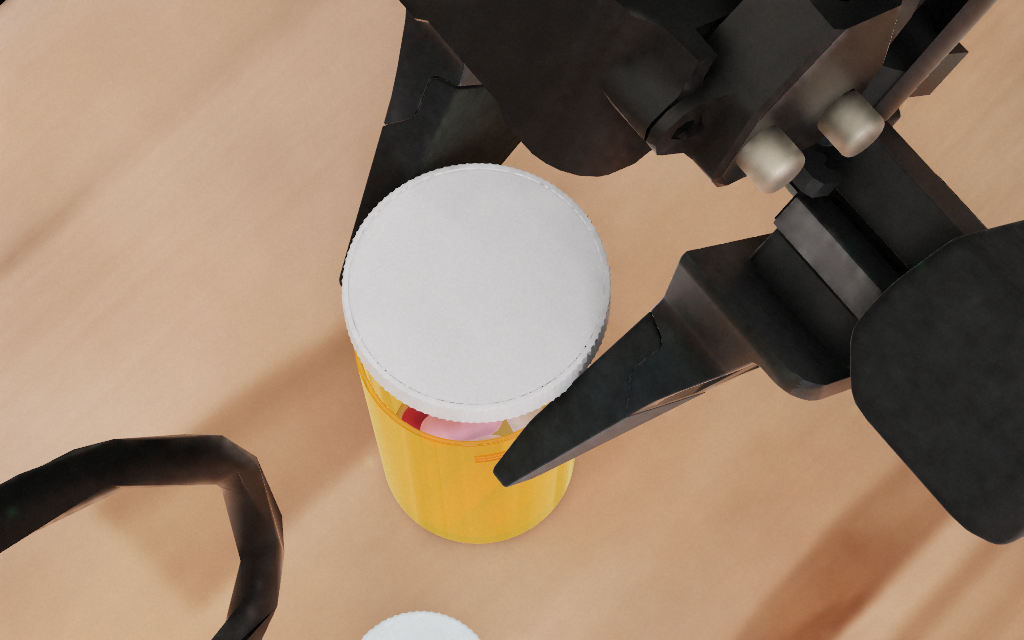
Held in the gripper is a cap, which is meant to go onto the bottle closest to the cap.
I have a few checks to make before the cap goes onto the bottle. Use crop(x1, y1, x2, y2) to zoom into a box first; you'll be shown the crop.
crop(170, 160, 650, 640)
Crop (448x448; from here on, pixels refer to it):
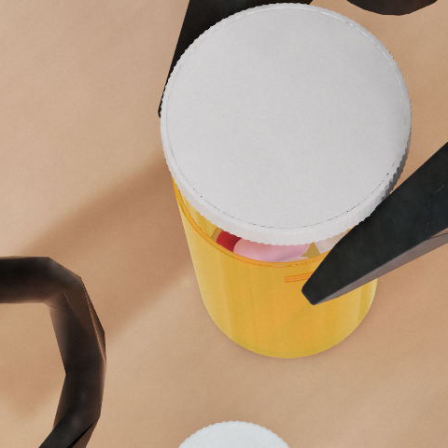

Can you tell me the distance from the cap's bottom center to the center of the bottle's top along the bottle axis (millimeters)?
15.4 mm

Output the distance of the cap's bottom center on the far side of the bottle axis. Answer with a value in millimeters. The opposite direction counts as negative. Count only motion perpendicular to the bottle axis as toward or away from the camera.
0.8

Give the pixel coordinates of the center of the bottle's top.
(280, 163)

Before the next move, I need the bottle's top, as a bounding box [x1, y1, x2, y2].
[171, 65, 387, 266]

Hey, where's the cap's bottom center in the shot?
(286, 128)

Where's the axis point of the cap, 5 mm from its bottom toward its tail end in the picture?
(286, 118)

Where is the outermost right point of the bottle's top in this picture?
(389, 156)

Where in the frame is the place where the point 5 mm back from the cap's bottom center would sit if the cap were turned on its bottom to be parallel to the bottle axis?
(286, 118)

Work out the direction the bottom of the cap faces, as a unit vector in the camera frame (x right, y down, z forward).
[0.02, 0.37, 0.93]

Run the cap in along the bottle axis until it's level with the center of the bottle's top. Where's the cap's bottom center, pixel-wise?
(288, 159)
